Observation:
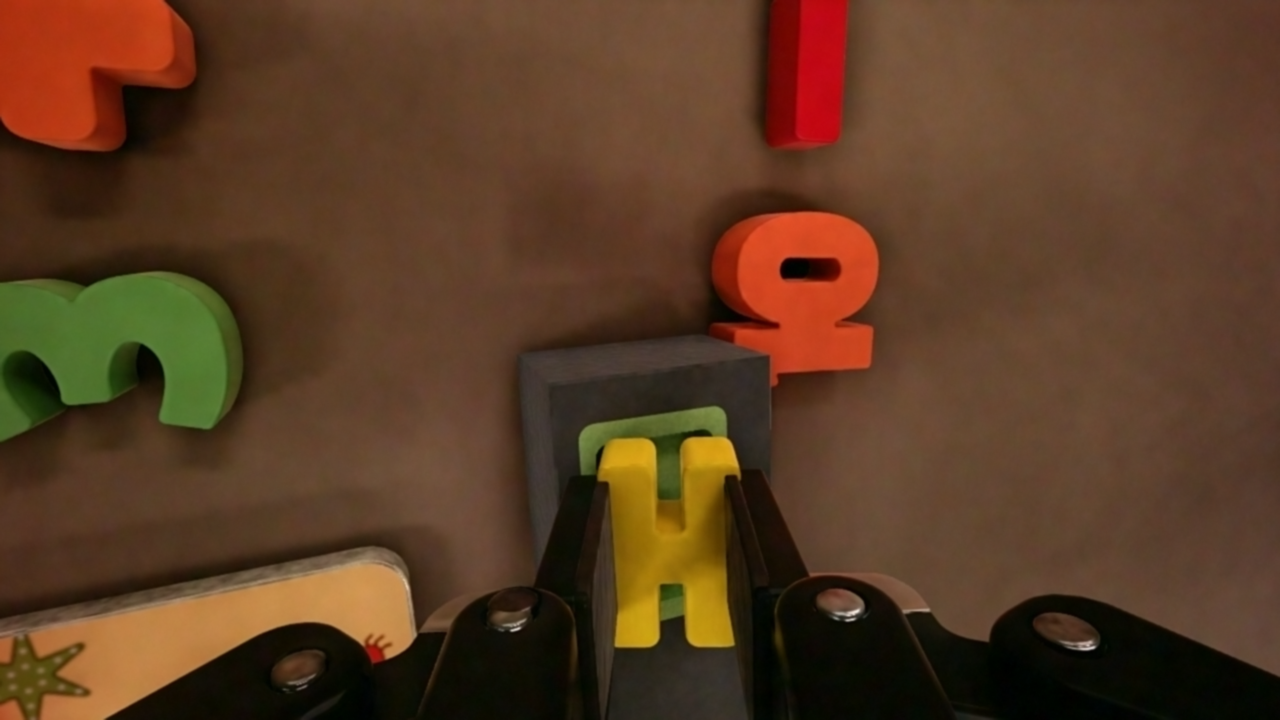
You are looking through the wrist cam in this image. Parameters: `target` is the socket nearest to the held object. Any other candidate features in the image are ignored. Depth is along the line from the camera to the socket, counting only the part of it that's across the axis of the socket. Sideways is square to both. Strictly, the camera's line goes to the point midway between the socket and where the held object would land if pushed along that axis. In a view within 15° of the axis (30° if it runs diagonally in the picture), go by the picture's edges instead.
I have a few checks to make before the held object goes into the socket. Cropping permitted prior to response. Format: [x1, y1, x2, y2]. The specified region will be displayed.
[480, 350, 820, 690]
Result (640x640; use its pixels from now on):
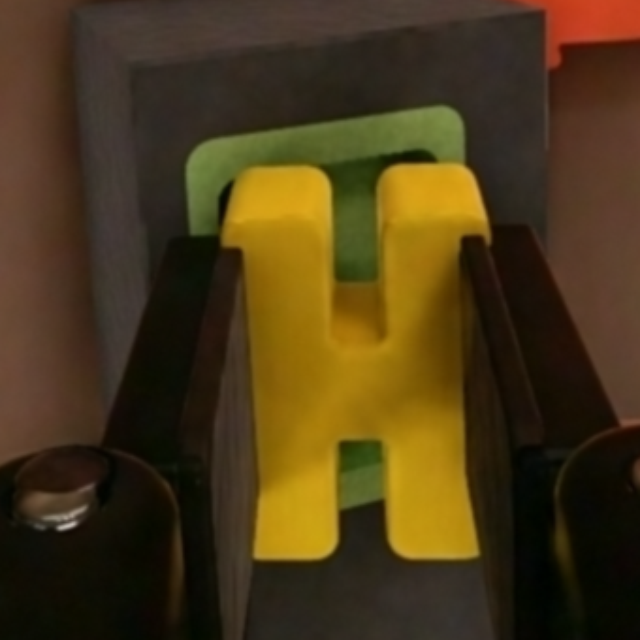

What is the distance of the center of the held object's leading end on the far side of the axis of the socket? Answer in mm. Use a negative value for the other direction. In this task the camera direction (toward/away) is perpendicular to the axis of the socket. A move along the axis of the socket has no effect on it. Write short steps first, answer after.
Leading end at (357, 325), socket at (337, 321)
Gap along the axis ≈ 5.9 mm
Pushed straight in, it lands at (334, 301)
Its miss has a component of 16.7 px toward the camera
Scale that way ≈ 8.75 px/mm
Offset = 16.7 / 8.75 = 1.9 mm
Final answer: -1.9

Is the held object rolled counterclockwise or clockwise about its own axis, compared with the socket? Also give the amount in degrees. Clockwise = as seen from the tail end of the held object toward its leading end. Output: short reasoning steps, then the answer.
Across its leading end, its midline runs from (240, 327) to (476, 323)
Matched to the socket, that would run from (240, 328) to (476, 322)
So it's rolled about 1° clockwise
Final answer: 1° clockwise

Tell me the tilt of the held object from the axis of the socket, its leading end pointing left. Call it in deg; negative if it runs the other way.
-18

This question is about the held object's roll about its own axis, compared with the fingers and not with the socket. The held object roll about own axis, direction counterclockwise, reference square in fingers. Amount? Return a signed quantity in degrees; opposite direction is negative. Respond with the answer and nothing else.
-2
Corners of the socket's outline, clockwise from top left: (216, 181), (438, 145), (446, 446), (236, 499)
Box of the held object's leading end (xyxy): [232, 160, 476, 479]
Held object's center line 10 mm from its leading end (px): (358, 378)
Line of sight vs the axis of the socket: 32°
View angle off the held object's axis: 26°
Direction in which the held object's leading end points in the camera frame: [0.03, -0.21, 0.98]
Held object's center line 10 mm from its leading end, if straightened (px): (402, 371)
